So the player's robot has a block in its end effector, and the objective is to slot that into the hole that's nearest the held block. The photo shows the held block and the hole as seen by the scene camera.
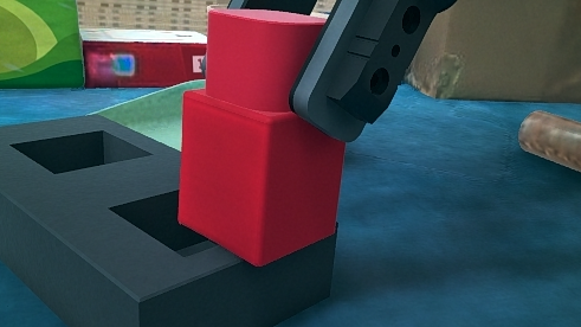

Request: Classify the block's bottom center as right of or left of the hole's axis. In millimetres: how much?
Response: Right, 16.9 mm
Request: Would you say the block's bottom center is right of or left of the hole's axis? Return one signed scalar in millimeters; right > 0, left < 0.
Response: 16.9
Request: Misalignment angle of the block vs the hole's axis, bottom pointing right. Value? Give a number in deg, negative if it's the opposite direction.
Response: -1
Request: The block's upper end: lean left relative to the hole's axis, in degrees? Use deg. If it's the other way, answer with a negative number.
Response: -1
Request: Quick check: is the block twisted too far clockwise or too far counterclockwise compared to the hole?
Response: counterclockwise
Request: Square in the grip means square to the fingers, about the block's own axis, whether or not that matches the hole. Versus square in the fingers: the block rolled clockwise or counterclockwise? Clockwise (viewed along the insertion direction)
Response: Counterclockwise
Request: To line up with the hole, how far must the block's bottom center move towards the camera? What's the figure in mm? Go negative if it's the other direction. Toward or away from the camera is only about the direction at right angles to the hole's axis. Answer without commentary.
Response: -9.0
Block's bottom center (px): (257, 228)
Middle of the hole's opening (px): (198, 214)
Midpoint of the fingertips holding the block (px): (282, 85)
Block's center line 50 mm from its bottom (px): (272, 47)
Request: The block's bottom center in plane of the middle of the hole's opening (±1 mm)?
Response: Yes
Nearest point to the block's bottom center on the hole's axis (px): (198, 213)
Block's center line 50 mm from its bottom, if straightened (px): (269, 47)
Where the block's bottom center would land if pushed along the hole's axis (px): (257, 229)
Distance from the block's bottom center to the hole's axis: 19.1 mm
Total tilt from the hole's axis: 1°
